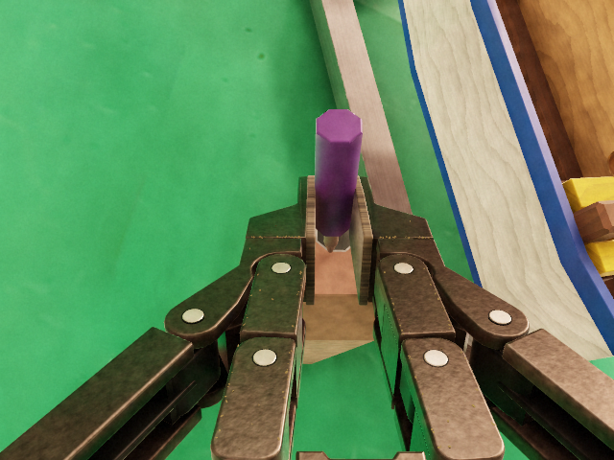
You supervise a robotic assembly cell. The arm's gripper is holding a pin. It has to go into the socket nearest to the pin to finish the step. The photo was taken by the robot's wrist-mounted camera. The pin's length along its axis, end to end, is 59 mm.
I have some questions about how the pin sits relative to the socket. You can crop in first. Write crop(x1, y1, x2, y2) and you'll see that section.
crop(250, 150, 420, 320)
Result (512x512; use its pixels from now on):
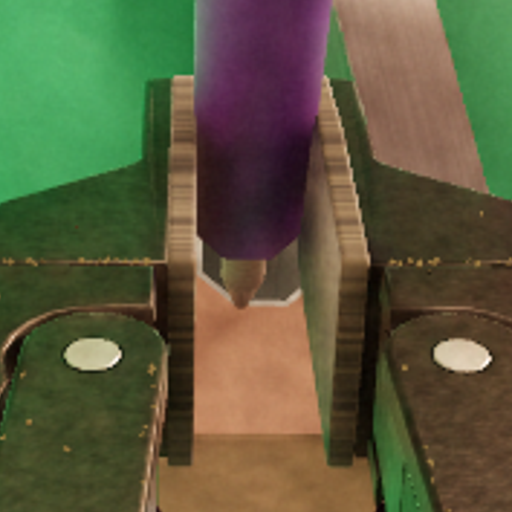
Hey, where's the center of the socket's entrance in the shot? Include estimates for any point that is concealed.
(259, 253)
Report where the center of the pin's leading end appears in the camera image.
(240, 302)
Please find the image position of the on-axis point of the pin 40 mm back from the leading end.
(257, 71)
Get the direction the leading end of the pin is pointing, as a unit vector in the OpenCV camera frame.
[0.00, 0.54, 0.84]
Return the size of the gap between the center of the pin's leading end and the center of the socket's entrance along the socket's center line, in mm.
0 mm
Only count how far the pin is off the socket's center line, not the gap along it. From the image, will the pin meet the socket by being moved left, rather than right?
No
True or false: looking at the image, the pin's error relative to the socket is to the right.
False
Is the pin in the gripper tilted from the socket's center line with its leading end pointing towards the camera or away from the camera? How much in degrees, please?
Away, 5°
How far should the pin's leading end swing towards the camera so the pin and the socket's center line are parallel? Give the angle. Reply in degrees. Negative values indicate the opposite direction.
5
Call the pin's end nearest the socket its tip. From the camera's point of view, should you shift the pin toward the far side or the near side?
The far side
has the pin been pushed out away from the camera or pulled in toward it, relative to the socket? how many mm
pulled in toward the camera, 7 mm
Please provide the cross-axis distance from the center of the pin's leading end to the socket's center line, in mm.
7 mm
